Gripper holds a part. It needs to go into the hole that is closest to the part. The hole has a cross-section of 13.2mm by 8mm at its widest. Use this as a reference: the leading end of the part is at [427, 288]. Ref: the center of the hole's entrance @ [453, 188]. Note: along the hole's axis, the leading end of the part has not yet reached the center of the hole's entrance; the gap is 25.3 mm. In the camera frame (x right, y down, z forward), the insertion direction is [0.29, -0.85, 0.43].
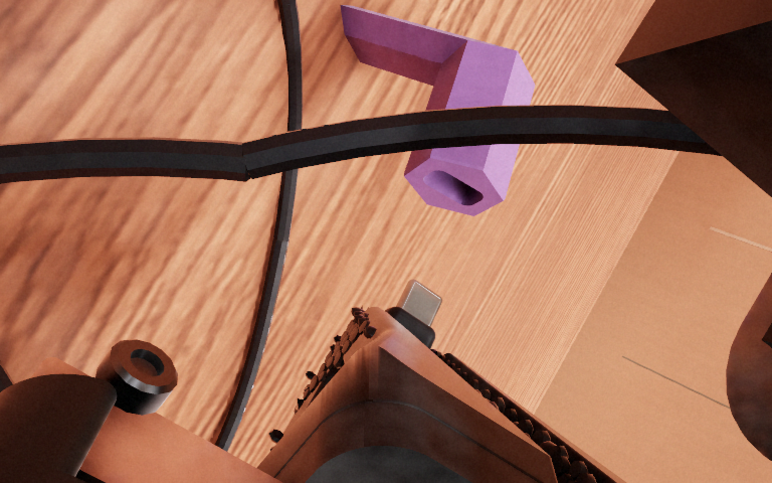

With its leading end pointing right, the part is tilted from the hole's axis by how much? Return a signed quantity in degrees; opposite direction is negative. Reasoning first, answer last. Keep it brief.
Leading end at [427, 288]
10 mm back along its center line: [406, 331]
If it were straight, that would be at [413, 333]
The difference has a component of 7.2 px left
At about 5.14 px/mm, that's 7.2 / 5.14 = 1.4 mm
Its tail end leans asin(1.4 / 10) = 8° that way, so its leading end points right
=> 8

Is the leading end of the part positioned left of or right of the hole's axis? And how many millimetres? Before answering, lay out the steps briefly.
Leading end at [427, 288], hole at [453, 188]
Gap along the axis ≈ 25.3 mm
Pushed straight in, it lands at [458, 184]
Its miss has a component of 3.6 px right
Scale that way ≈ 4.63 px/mm
Offset = 3.6 / 4.63 = 0.8 mm
=> Right, 0.8 mm

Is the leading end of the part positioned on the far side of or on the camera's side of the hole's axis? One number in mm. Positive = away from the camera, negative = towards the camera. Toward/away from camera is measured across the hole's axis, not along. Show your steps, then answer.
Leading end at [427, 288], hole at [453, 188]
Gap along the axis ≈ 25.3 mm
Pushed straight in, it lands at [458, 184]
Its miss has a component of 5.0 px towards the camera
Scale that way ≈ 2.42 px/mm
Offset = 5.0 / 2.42 = 2.1 mm
=> -2.1
